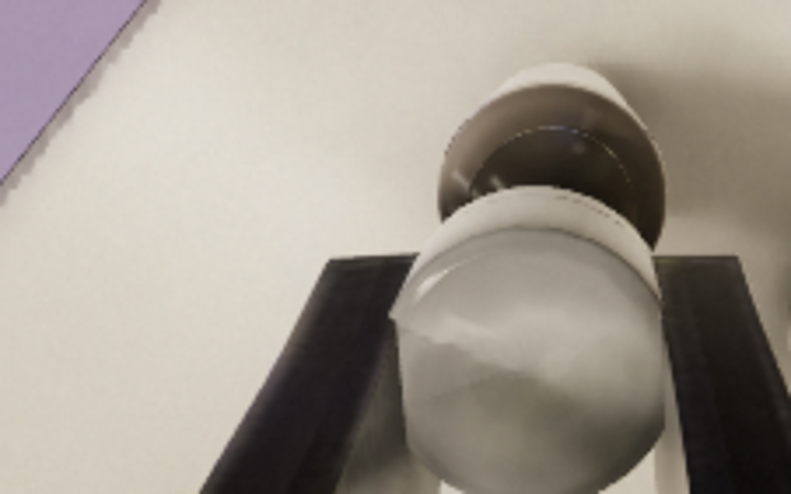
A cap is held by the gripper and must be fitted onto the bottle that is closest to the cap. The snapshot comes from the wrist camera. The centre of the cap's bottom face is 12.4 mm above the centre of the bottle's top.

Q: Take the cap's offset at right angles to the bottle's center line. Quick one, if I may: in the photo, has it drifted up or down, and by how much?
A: Down, 6 mm
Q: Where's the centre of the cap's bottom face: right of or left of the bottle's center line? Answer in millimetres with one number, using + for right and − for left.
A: -1
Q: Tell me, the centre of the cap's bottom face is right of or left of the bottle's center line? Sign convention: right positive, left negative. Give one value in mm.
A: -1
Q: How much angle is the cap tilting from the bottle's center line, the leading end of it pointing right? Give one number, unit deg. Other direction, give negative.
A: 1
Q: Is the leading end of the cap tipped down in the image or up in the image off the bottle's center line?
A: up
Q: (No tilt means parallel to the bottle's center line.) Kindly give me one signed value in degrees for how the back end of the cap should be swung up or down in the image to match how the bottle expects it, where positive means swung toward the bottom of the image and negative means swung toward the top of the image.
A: -3°
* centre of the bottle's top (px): (551,217)
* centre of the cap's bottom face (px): (536,312)
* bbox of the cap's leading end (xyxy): [407, 186, 665, 431]
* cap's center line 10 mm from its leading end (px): (531,357)
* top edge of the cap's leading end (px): (535,185)
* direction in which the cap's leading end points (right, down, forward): [0.01, -0.22, 0.98]
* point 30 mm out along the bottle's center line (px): (543,306)
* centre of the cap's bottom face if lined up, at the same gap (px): (548,246)
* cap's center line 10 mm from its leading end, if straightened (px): (532,351)
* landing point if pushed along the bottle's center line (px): (540,275)
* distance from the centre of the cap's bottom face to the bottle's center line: 6 mm
